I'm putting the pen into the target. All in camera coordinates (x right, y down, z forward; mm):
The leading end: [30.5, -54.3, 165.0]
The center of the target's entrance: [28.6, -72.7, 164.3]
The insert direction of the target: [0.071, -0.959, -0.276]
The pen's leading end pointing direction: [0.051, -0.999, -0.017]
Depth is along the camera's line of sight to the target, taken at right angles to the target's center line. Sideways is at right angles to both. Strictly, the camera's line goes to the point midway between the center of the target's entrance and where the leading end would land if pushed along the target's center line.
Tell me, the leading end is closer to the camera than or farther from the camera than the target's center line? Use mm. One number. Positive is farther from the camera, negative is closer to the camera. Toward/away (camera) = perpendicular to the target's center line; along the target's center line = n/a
-3.8
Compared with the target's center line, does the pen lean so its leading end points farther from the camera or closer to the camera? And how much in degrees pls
farther, 15°
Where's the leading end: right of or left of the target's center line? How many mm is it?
right, 3.8 mm
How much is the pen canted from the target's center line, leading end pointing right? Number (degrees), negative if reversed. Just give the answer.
-3
